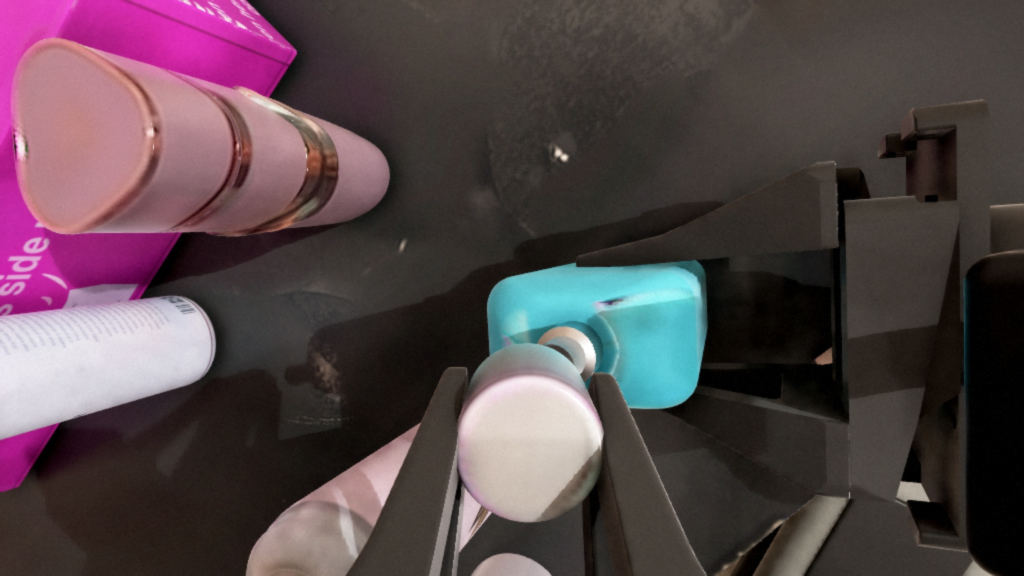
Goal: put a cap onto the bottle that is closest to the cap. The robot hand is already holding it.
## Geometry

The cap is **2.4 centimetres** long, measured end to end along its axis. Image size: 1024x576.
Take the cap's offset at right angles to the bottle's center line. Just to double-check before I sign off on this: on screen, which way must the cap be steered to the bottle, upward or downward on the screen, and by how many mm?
Upward, 1.9 mm
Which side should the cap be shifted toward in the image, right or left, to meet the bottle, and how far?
Left, 0.8 mm
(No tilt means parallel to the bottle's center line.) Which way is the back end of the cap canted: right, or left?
It's canted right.
